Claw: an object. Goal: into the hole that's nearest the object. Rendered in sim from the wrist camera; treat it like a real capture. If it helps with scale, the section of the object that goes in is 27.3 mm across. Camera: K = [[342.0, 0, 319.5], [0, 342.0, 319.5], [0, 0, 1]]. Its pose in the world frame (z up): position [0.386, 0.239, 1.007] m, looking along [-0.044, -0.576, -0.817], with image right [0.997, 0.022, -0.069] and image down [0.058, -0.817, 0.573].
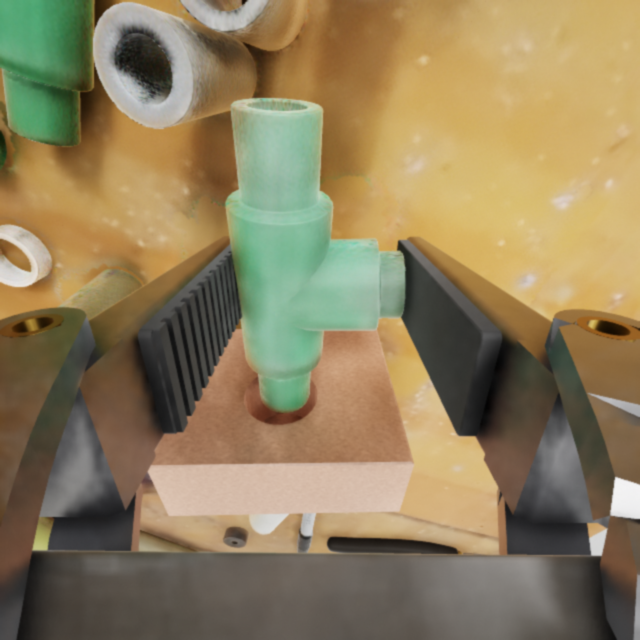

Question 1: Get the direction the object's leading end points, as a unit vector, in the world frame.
[-0.03, -1.00, -0.09]

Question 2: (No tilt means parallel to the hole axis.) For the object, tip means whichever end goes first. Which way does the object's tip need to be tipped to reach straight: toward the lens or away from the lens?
Toward the lens, by 6°.

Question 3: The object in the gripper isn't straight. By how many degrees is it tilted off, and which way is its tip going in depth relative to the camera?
6°, tip away from the camera

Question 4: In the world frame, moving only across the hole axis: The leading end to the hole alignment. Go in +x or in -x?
-x

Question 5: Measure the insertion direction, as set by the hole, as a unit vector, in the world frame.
[0.00, -1.00, 0.00]

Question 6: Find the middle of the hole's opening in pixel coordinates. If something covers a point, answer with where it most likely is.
[281, 394]

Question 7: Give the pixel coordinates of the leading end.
[285, 392]

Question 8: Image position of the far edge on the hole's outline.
[279, 369]

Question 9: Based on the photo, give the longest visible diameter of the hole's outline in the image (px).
74 px

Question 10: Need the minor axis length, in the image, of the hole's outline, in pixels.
55 px

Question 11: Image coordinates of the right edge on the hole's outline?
[317, 391]

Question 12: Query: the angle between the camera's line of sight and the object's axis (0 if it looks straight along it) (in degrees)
37°

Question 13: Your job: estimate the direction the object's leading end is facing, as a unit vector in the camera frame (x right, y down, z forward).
[-0.04, 0.76, 0.65]

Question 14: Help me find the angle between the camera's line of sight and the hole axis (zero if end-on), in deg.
43°

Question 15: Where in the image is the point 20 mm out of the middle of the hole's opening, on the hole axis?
[278, 357]

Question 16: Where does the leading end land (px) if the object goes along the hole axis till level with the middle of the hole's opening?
[285, 394]
